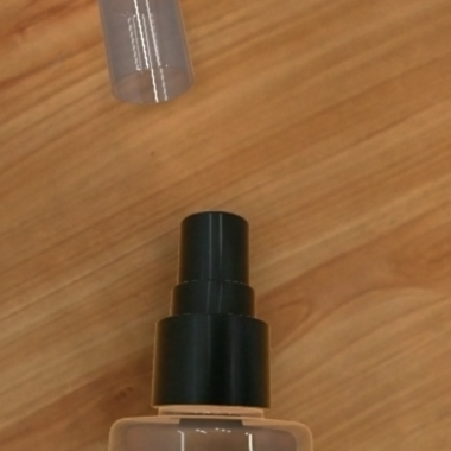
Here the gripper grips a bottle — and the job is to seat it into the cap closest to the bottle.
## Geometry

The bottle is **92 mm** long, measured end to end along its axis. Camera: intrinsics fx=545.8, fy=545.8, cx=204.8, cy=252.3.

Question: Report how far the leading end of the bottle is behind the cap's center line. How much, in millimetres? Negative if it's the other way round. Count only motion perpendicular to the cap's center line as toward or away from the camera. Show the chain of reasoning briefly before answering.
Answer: Leading end at [214, 223], cap at [153, 87]
Gap along the axis ≈ 34.9 mm
Pushed straight in, it lands at [186, 67]
Its miss has a component of 13.9 px toward the viewer
Scale that way ≈ 1.98 px/mm
Offset = 13.9 / 1.98 = 7.0 mm
So: -7.0
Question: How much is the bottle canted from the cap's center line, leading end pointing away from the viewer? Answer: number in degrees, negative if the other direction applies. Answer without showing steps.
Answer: +13
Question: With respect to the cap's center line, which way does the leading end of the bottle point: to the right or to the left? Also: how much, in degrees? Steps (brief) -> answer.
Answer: Leading end at [214, 223]
30 mm back along its center line: [212, 368]
If it were straight, that would be at [241, 366]
The difference has a component of 29.2 px to the left
At about 5.07 px/mm, that's 29.2 / 5.07 = 5.8 mm
Its tail end leans asin(5.8 / 30) = 11° that way, so its leading end points to the right
So: Right, 11°
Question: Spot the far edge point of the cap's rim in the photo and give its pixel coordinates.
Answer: [156, 102]
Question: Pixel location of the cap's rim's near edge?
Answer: [148, 69]
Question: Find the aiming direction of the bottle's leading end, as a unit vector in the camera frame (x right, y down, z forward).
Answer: [0.02, -0.94, 0.33]
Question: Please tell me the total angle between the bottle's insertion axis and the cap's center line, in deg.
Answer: 17°
